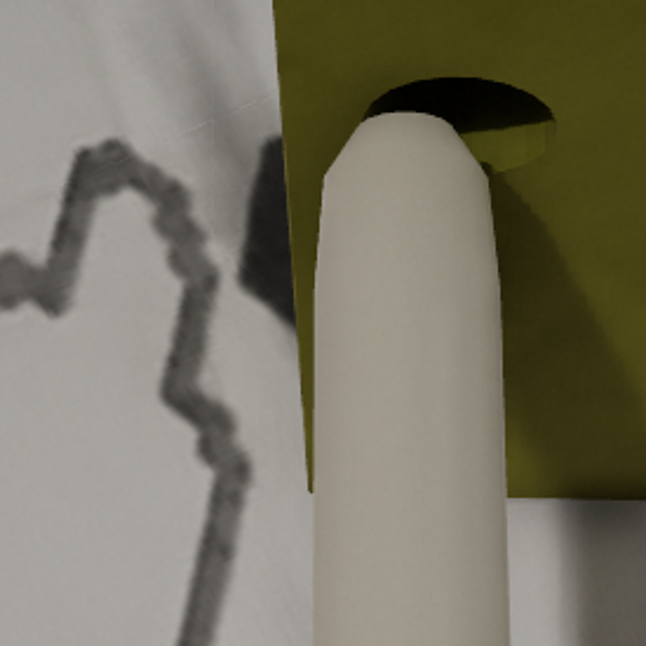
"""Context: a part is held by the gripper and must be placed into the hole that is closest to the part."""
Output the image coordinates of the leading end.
(405, 134)
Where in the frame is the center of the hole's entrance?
(459, 127)
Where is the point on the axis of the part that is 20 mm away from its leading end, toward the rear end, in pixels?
(409, 388)
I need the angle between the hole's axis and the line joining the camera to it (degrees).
52°
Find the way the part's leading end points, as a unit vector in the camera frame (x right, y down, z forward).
[-0.03, -0.92, 0.38]
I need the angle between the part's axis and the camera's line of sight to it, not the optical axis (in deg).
53°
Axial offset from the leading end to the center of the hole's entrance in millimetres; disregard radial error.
2.0 mm
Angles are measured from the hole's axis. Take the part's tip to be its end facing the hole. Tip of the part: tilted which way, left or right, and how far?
2° to the left
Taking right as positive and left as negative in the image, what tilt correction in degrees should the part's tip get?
2°
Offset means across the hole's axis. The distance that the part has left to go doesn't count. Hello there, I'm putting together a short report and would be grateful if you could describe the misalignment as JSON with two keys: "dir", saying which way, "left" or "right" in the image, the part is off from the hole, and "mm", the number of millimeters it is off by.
{"dir": "left", "mm": 3.8}
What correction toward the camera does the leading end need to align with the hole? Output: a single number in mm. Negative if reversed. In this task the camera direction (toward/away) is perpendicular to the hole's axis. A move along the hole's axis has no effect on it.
-1.7
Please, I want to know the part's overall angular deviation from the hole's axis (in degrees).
2°
